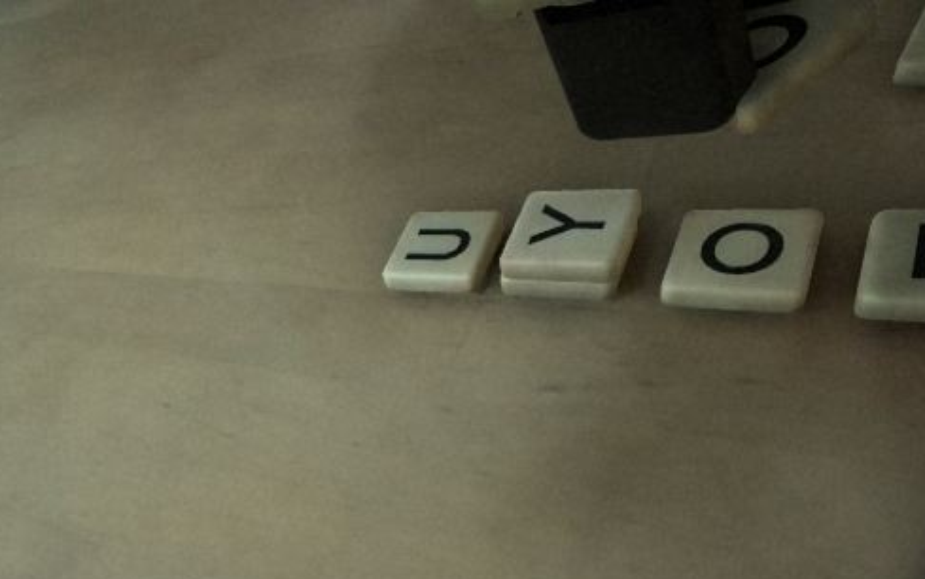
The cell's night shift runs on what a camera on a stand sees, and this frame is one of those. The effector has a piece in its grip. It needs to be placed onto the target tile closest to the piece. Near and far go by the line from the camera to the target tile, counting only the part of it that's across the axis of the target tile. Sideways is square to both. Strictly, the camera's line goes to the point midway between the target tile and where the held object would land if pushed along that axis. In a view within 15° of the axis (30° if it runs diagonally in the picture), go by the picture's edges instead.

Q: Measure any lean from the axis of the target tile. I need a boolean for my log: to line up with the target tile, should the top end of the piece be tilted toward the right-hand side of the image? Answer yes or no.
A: yes
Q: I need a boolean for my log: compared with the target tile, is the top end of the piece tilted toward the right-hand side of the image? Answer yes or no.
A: no
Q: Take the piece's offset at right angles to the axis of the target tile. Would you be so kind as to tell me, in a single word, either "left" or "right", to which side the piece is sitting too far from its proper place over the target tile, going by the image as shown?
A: left
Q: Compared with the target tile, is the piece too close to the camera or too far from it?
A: Too far
